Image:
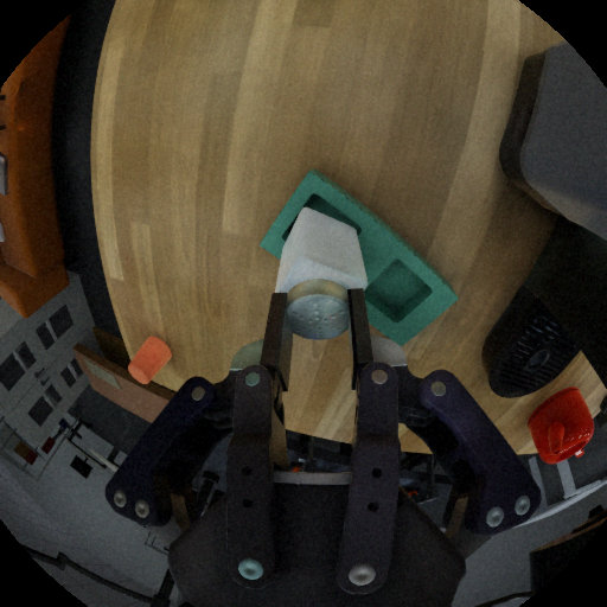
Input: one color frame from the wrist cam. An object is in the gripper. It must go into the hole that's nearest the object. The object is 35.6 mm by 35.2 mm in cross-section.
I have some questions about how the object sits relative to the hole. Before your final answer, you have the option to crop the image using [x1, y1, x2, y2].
[170, 120, 410, 360]
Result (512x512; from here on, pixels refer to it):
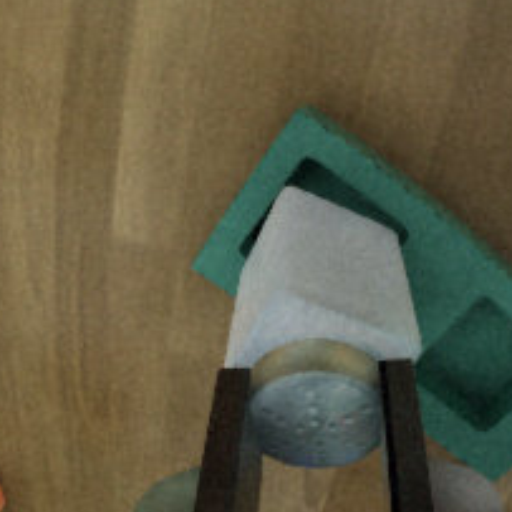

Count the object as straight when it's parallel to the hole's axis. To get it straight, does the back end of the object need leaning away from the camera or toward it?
Toward the camera

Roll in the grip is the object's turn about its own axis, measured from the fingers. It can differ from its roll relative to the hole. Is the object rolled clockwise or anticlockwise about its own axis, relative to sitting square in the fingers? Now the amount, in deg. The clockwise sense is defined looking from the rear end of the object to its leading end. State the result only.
31° clockwise

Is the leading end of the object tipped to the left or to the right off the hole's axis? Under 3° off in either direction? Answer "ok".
left

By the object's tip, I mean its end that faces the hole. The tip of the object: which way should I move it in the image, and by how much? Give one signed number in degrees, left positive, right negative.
-12°

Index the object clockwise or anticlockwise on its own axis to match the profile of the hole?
clockwise

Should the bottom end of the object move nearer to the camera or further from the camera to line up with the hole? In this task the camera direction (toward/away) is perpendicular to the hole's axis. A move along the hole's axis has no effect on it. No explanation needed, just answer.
nearer

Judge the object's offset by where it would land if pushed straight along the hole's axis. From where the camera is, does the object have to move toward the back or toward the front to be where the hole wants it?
front

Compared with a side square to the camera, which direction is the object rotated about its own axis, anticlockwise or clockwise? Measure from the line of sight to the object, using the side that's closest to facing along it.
clockwise
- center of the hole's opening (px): (322, 241)
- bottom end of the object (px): (316, 253)
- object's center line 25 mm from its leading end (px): (316, 305)
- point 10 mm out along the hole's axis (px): (317, 251)
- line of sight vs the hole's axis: 18°
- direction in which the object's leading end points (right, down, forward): [0.04, -0.73, 0.68]
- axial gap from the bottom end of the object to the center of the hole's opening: 6.0 mm
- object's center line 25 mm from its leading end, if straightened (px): (303, 284)
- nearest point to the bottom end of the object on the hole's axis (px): (319, 247)
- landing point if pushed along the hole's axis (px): (319, 247)
